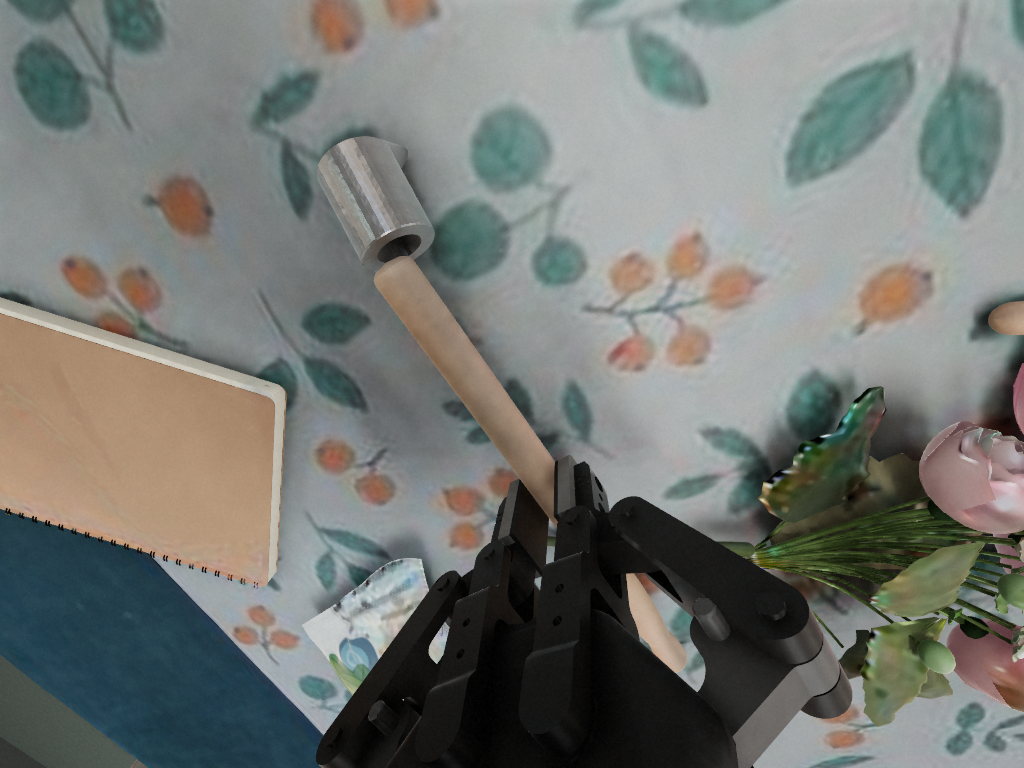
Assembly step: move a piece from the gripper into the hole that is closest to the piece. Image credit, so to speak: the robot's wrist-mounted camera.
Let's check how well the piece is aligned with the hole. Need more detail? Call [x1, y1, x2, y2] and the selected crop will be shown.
[310, 210, 520, 420]
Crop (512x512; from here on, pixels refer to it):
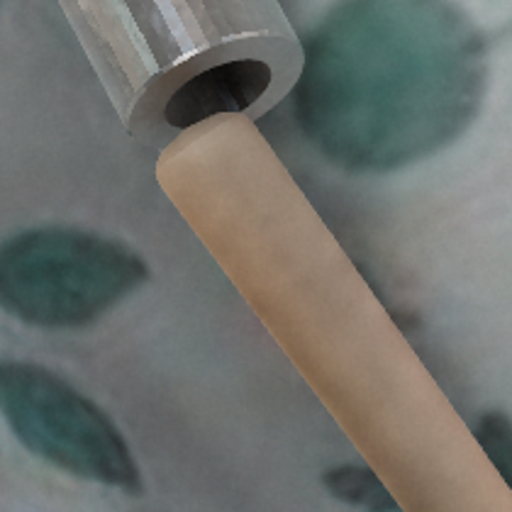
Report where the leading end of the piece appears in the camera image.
(187, 127)
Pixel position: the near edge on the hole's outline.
(206, 70)
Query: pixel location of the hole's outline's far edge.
(229, 117)
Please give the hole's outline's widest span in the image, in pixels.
116 px
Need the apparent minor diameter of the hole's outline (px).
52 px
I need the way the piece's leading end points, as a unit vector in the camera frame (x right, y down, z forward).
[-0.54, -0.79, -0.29]
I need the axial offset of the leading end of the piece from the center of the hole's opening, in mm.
3.2 mm
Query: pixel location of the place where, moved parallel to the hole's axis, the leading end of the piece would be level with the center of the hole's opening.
(177, 108)
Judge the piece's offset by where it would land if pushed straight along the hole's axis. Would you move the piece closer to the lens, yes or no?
No
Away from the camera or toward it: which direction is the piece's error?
Toward the camera.
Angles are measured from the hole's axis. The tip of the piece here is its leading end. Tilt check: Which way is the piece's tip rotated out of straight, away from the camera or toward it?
The tip is rotated 19° toward the camera.
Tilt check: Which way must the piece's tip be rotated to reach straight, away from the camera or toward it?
The tip must be rotated 19° away from the camera.
